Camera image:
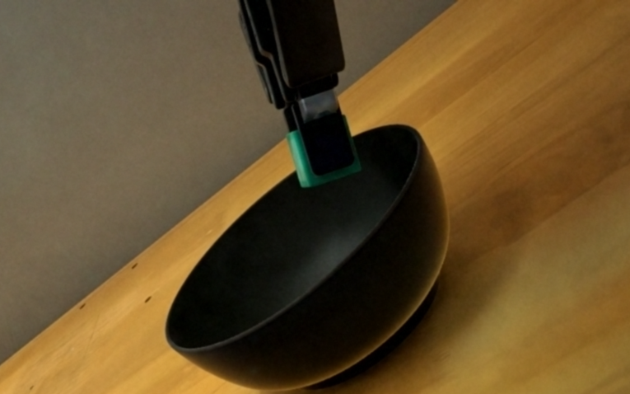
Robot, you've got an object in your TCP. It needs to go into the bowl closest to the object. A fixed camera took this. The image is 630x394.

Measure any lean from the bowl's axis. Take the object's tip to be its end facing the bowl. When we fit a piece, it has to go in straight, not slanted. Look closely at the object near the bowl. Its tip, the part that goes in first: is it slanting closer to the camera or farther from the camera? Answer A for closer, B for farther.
A
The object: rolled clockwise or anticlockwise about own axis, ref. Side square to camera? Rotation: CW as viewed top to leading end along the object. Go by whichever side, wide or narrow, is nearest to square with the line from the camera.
Anticlockwise
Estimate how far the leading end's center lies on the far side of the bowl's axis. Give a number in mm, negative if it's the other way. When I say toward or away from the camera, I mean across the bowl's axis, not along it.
-6.4
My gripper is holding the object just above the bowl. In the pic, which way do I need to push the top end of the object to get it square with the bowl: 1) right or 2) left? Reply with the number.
2
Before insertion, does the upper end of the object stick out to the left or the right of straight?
right
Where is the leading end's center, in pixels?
[330, 179]
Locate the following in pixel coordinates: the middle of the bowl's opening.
[283, 234]
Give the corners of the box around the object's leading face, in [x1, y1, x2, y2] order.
[301, 170, 362, 187]
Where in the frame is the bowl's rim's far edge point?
[259, 199]
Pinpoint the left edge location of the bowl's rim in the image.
[167, 332]
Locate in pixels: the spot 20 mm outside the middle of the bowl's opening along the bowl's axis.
[259, 207]
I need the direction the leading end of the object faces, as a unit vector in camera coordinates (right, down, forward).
[0.32, 0.94, 0.14]
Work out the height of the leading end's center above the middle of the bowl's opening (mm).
8.4
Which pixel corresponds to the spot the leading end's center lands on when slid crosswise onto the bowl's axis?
[273, 223]
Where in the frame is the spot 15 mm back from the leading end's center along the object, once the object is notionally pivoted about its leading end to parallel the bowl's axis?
[313, 157]
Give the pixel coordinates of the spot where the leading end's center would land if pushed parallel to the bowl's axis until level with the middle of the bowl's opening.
[340, 191]
